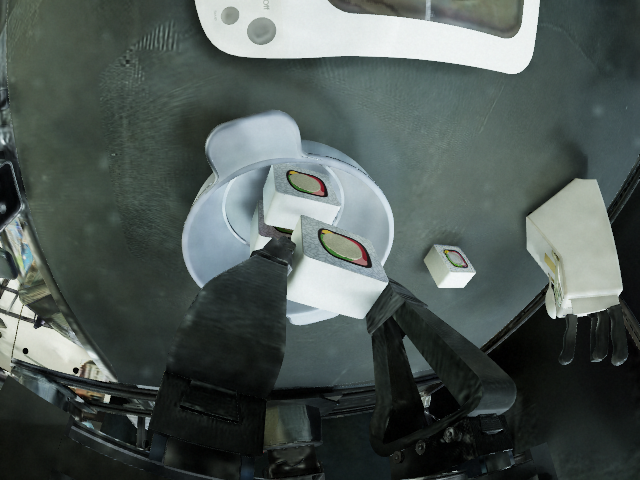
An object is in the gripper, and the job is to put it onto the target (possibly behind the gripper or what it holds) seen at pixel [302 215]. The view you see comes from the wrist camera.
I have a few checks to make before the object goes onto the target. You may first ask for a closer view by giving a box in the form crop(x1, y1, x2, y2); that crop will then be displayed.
crop(180, 150, 420, 390)
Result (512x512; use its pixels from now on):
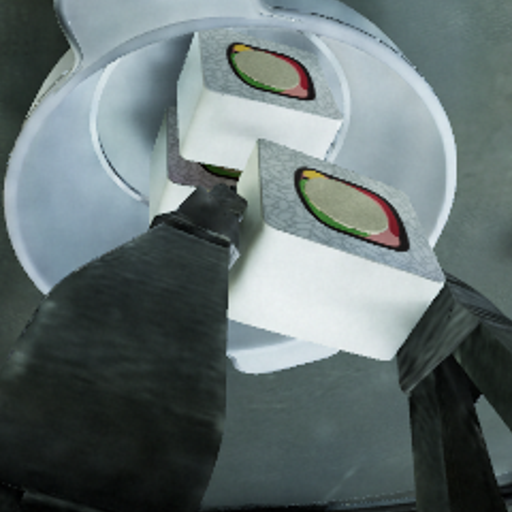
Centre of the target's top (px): x=261, y=140
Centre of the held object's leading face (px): x=293, y=202
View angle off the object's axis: 30 degrees
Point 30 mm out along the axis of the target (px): x=281, y=225
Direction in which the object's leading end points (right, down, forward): [-0.09, -0.48, 0.87]
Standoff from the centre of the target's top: 7.2 mm
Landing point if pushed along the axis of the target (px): x=288, y=183
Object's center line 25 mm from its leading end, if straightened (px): x=312, y=275
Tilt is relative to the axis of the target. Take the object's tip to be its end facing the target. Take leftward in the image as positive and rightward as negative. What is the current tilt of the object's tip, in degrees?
-3°
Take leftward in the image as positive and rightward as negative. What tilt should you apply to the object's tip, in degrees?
3°
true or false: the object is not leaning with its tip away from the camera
false
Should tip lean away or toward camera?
toward
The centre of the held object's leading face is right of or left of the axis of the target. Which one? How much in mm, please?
4.1 mm right
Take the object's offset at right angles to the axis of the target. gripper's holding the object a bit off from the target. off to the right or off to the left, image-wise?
to the right
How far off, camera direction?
16.7 mm too far from the camera.
